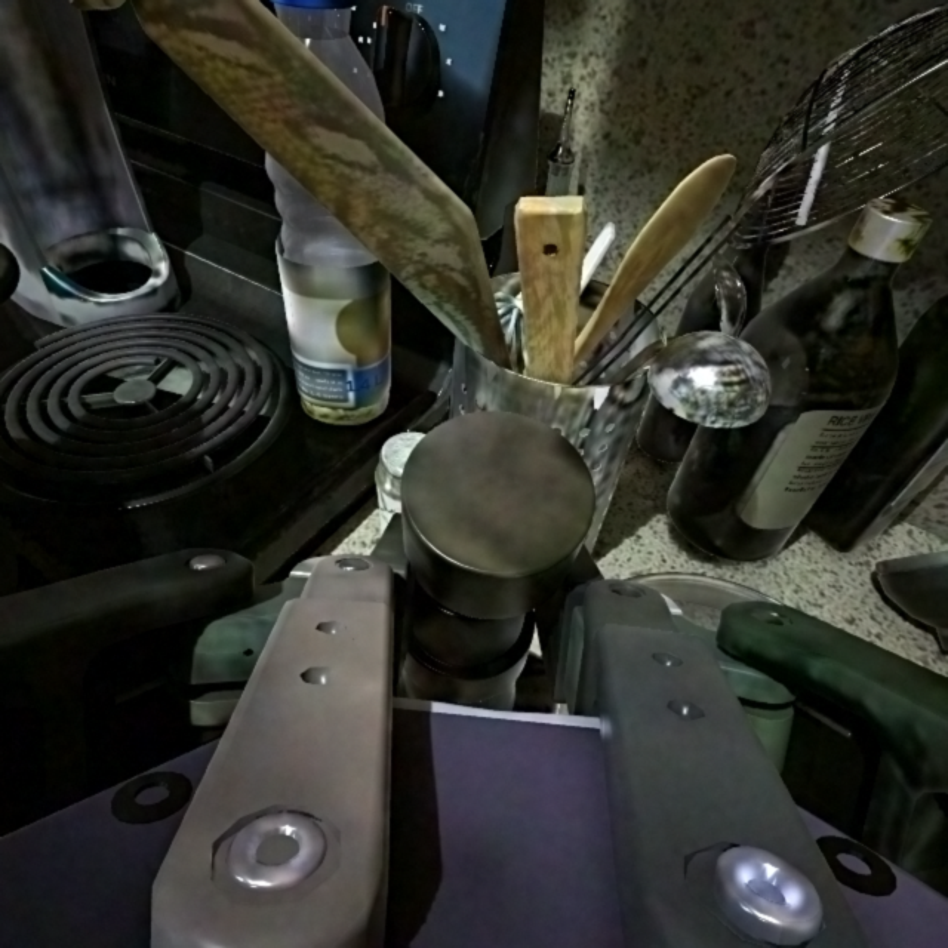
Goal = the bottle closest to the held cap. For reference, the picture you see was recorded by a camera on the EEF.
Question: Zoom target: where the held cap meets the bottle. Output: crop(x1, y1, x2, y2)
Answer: crop(290, 360, 630, 700)
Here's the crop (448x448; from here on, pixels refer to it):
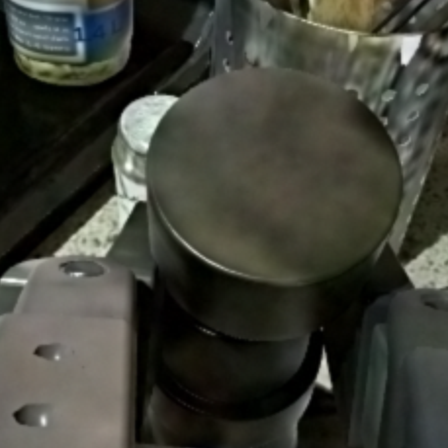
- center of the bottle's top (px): (241,269)
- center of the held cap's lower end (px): (261,239)
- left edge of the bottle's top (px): (158,256)
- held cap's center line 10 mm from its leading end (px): (268,203)
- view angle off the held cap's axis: 27 degrees
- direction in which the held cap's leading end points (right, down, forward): [-0.06, 0.55, 0.83]
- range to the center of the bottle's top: 12.0 cm
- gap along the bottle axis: 0.011 m
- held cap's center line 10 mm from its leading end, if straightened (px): (269,190)
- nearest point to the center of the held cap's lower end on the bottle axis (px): (247,221)
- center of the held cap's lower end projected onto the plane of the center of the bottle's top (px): (254,286)

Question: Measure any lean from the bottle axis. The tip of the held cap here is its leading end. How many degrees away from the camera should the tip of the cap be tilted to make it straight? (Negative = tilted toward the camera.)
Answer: -11°

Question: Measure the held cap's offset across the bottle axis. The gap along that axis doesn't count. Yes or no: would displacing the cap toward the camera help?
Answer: No

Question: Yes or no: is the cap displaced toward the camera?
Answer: Yes

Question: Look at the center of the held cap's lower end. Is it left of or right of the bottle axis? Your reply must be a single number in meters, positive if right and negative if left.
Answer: +0.002
